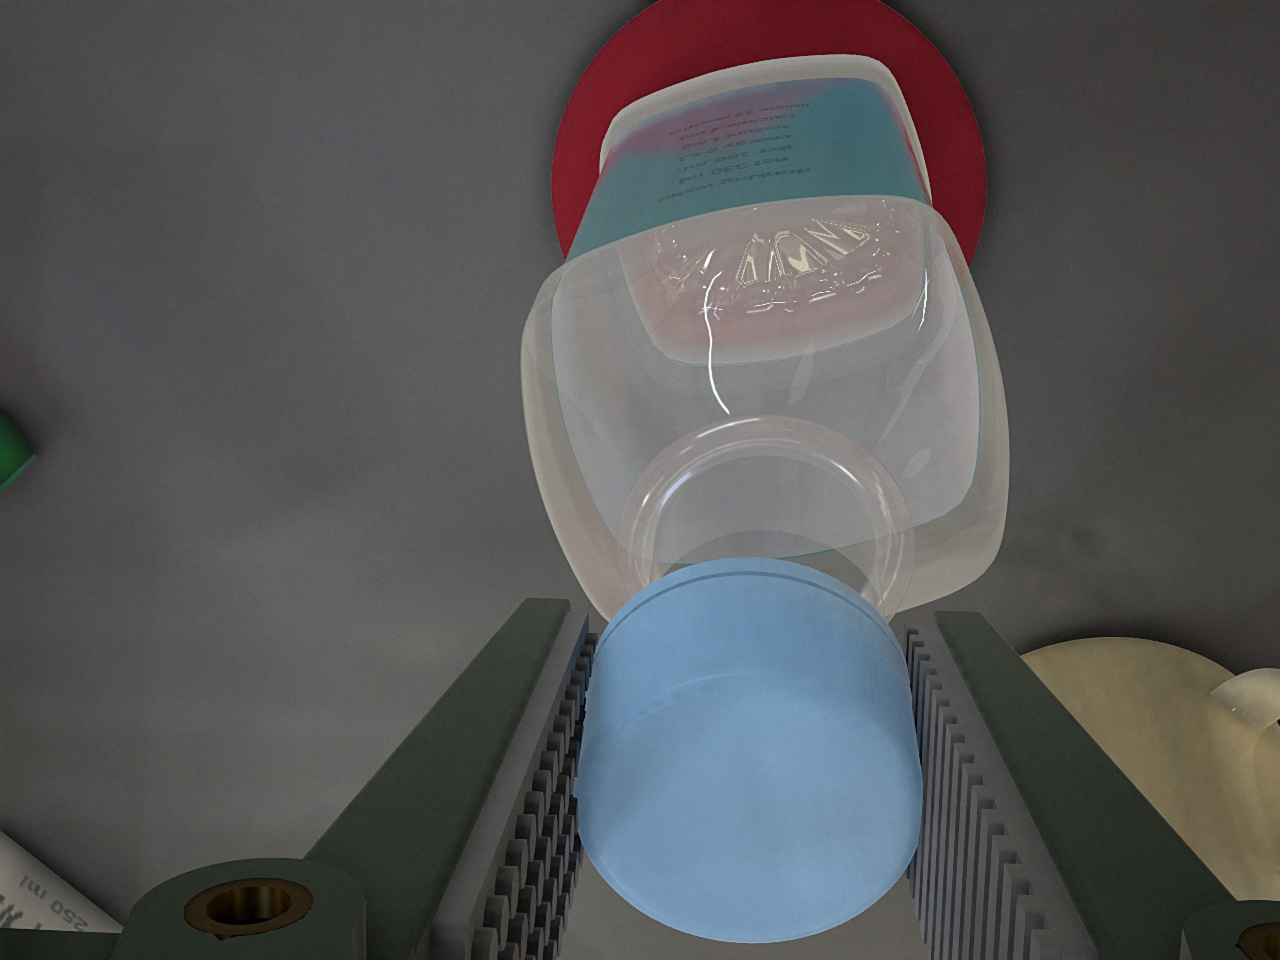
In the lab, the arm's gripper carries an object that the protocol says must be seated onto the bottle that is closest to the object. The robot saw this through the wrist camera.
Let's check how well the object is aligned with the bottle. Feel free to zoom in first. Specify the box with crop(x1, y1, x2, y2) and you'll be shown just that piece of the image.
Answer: crop(570, 250, 1280, 960)
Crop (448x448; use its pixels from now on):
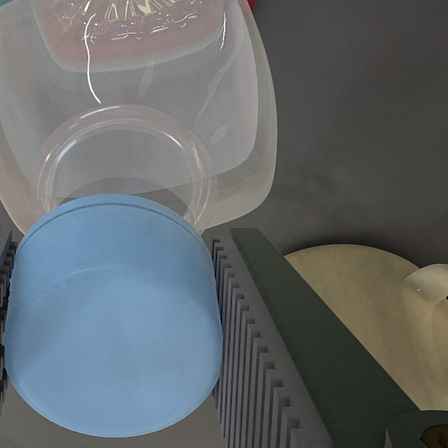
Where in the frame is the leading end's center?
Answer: (112, 278)
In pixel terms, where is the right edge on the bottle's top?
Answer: (218, 194)
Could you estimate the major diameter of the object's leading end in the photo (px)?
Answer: 202 px
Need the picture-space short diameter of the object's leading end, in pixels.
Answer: 164 px
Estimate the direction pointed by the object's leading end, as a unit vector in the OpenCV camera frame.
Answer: [0.07, -0.47, 0.88]
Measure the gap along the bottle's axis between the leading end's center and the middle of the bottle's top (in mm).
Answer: 24.4 mm
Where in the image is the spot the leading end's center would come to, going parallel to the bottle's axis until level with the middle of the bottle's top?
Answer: (114, 200)
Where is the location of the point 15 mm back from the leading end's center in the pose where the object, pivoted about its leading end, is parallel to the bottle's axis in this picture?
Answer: (110, 340)
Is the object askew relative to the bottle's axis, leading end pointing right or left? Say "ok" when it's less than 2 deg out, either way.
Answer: ok
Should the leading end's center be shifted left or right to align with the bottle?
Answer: right
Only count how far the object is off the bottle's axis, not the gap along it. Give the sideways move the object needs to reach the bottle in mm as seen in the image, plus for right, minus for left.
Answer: +1.5 mm
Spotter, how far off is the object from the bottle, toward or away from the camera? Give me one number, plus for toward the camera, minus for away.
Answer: -1.7 mm
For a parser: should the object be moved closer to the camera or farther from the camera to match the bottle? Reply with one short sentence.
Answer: It should be moved closer to the camera.
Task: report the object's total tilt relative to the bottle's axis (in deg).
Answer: 1 deg
